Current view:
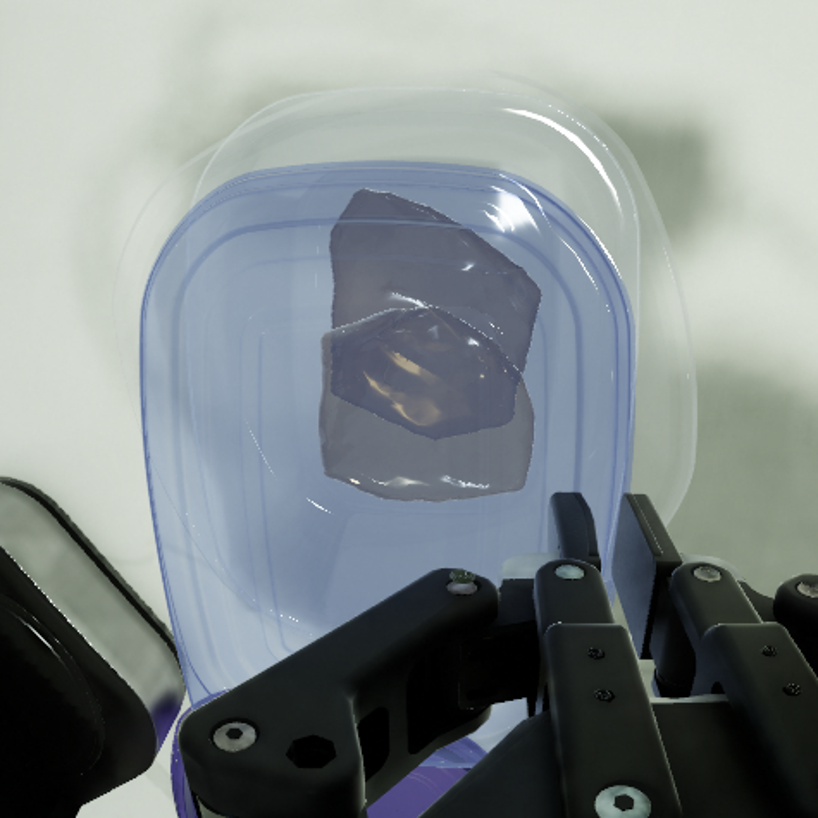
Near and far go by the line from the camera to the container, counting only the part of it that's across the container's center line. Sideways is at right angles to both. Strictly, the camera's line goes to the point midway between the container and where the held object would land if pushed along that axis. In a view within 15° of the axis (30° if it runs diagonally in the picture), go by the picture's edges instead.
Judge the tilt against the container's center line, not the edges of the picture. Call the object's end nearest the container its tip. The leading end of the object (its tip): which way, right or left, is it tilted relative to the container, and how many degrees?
Right, 4°
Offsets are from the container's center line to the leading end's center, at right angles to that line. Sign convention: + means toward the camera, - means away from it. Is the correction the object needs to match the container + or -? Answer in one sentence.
The correction is +.
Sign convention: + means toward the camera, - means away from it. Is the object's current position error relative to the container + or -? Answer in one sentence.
The error is -.
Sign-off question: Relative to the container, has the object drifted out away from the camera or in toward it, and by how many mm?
Out away from the camera, 24.1 mm
